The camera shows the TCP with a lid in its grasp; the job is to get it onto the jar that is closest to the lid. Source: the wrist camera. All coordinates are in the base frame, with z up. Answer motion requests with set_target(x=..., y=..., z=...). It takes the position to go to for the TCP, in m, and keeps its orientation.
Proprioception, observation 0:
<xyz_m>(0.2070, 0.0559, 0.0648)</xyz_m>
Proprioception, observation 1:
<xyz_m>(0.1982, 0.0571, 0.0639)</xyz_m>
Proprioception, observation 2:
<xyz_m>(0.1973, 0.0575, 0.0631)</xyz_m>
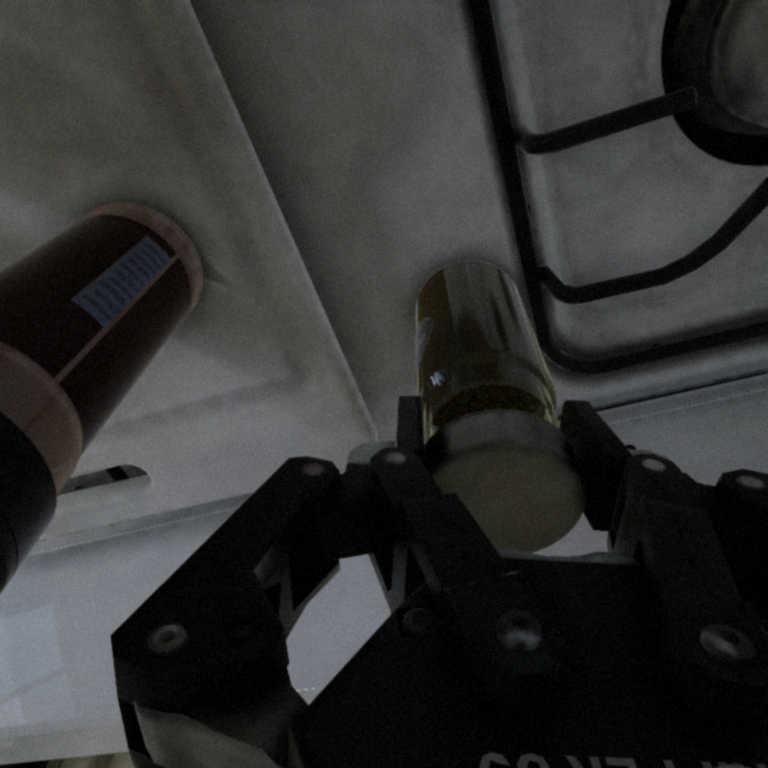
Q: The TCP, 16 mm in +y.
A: set_target(x=0.1973, y=0.0735, z=0.0631)
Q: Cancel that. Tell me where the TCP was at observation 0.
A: (0.2070, 0.0559, 0.0648)
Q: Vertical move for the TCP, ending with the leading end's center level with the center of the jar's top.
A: set_target(x=0.1973, y=0.0575, z=0.0520)
